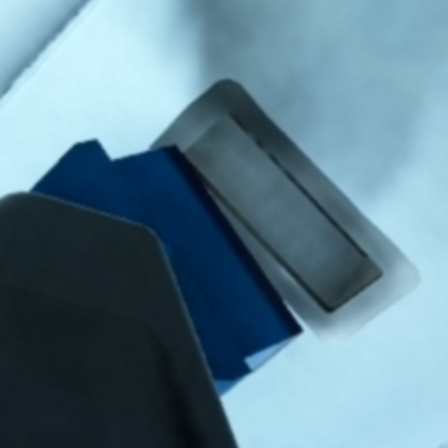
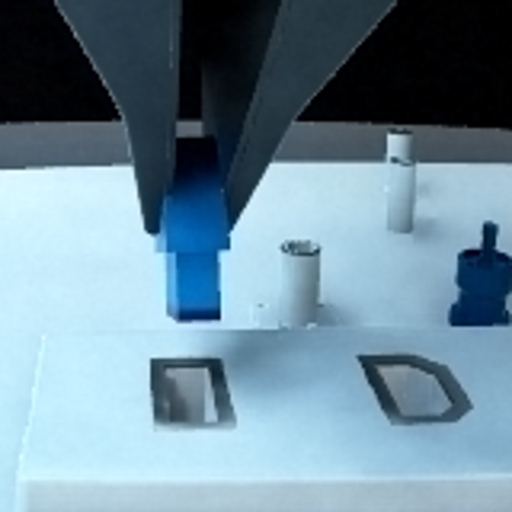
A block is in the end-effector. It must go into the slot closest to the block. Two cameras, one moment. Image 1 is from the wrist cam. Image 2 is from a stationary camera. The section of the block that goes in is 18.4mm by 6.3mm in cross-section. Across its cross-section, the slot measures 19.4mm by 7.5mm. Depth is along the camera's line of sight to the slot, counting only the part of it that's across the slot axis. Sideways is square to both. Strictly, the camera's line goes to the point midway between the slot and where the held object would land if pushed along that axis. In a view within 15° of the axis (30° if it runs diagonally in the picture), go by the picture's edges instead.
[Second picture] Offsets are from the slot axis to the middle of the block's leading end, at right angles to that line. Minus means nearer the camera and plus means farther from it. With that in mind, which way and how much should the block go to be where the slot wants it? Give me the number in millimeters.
-2 mm
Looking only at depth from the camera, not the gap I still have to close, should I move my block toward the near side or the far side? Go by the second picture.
Toward the near side.
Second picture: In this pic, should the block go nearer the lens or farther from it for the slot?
Nearer
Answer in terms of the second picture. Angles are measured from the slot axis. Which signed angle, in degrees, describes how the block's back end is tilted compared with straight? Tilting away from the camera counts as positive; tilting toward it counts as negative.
+18.9°
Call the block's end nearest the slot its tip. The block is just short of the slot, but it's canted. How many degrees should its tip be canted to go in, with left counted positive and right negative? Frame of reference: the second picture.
+1.9°
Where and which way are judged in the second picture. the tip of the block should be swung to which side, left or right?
left
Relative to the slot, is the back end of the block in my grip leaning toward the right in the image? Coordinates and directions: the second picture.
No
